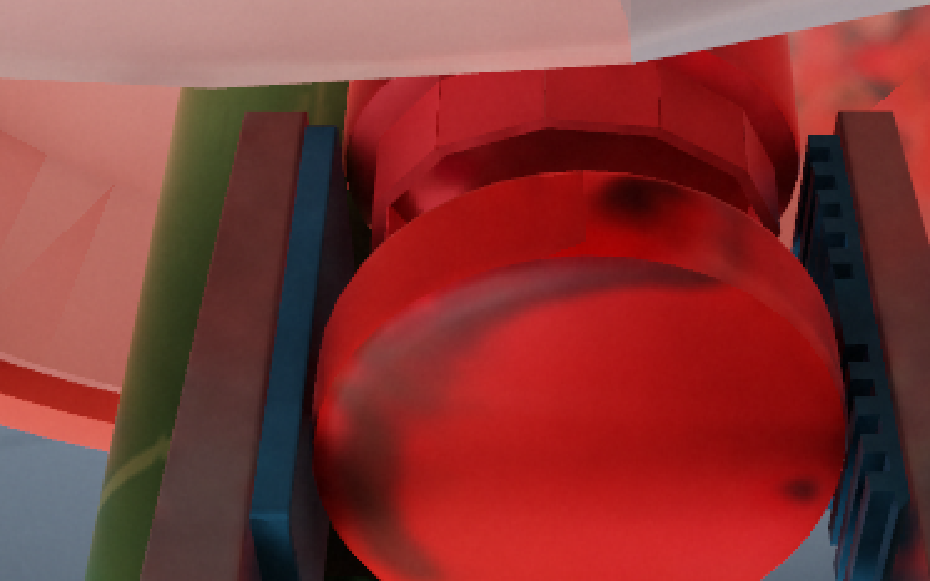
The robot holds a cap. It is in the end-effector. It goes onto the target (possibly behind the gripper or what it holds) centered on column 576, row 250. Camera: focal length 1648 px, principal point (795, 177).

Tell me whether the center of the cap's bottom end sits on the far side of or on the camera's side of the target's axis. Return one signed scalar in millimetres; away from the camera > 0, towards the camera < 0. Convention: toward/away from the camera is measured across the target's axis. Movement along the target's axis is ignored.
-3.7
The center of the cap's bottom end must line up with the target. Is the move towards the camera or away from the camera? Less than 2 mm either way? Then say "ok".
Away
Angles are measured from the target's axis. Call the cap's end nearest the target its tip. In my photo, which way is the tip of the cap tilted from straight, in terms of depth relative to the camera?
Away from the camera
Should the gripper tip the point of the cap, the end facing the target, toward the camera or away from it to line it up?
Toward the camera
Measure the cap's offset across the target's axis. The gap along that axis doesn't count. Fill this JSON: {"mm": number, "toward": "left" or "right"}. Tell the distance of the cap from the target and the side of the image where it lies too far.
{"mm": 0.6, "toward": "right"}
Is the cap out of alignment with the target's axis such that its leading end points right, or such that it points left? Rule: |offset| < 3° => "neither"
neither
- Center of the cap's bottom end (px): (583, 373)
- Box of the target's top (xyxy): [370, 119, 776, 359]
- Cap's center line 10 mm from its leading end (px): (584, 449)
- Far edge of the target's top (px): (577, 360)
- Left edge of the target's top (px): (368, 252)
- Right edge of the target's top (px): (778, 248)
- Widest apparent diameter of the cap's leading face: 515 px
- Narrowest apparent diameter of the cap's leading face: 381 px
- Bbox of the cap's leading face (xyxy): [320, 166, 835, 548]
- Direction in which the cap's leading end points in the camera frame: [-0.12, -0.58, 0.81]
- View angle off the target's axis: 54°
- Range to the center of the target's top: 16.8 cm
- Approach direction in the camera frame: [-0.08, -0.78, 0.62]
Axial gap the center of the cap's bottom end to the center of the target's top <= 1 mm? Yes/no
No
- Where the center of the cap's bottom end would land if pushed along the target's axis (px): (582, 228)
